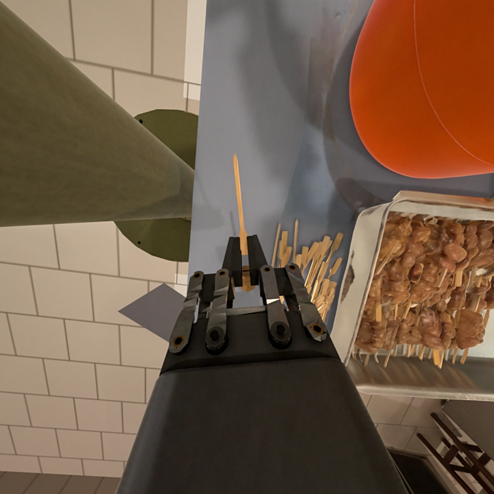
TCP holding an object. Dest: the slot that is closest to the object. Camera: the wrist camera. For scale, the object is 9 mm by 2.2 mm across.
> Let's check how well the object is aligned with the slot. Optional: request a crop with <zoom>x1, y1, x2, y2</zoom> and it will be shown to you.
<zoom>190, 210, 290, 310</zoom>
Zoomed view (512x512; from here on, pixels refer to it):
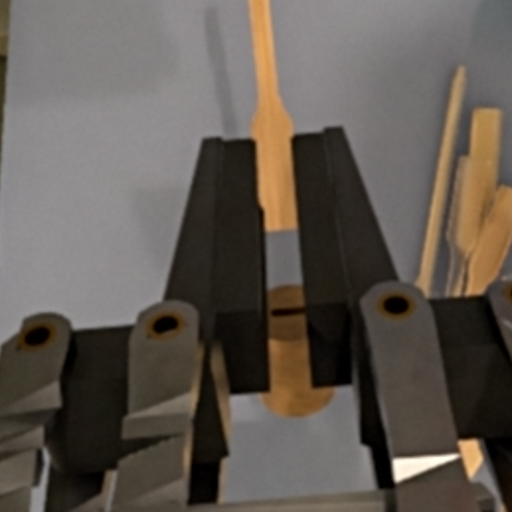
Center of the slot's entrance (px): (289, 311)
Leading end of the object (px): (282, 227)
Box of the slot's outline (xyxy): [270, 306, 309, 317]
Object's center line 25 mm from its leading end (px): (272, 136)
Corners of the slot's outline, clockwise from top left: (270, 309), (308, 306), (309, 314), (271, 317)
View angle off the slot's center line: 47.7°
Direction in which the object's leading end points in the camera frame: [0.08, 0.83, 0.55]
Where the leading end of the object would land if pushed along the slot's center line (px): (290, 316)
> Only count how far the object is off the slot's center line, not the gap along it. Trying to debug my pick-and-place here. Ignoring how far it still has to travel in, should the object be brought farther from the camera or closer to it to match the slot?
Farther
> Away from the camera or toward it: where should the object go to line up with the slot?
Away from it
